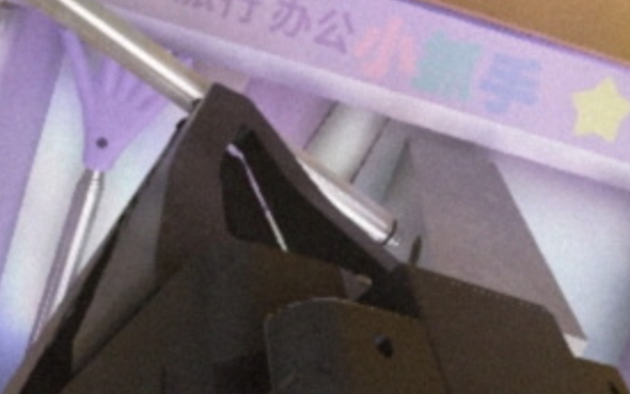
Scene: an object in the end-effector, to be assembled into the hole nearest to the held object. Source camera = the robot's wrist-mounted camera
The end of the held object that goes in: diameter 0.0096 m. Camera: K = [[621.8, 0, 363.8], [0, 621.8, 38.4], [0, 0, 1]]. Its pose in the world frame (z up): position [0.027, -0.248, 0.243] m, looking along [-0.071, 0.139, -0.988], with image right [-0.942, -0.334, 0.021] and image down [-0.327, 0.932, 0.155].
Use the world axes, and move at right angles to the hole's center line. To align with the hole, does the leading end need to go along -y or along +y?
+y
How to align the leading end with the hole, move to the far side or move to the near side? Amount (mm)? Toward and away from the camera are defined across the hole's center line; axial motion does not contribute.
Hard to tell from this view: somewhere between 2.0 mm to the near side and 10.0 mm to the far side. A closer look or another angle would help.
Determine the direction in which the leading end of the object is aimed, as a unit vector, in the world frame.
[-0.93, 0.34, -0.12]
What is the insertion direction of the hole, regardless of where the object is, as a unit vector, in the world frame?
[-1.00, 0.00, 0.00]
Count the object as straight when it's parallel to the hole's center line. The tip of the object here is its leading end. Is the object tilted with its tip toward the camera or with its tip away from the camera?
It's tilted 15° with its tip away from the camera.
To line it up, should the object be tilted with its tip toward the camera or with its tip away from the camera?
Tilt it 15° with its tip toward the camera.
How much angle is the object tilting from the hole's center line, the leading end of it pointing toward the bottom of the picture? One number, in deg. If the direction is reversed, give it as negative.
15
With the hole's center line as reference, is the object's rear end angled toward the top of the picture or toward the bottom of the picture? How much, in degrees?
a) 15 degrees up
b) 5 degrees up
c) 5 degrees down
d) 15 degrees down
a
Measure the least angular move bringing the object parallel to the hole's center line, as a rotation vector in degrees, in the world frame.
[0, 7, 20]
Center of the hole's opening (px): (414, 254)
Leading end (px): (399, 241)
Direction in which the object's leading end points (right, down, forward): [0.76, 0.60, 0.23]
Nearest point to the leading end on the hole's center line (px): (397, 248)
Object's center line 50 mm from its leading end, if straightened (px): (229, 186)
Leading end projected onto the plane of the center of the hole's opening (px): (416, 247)
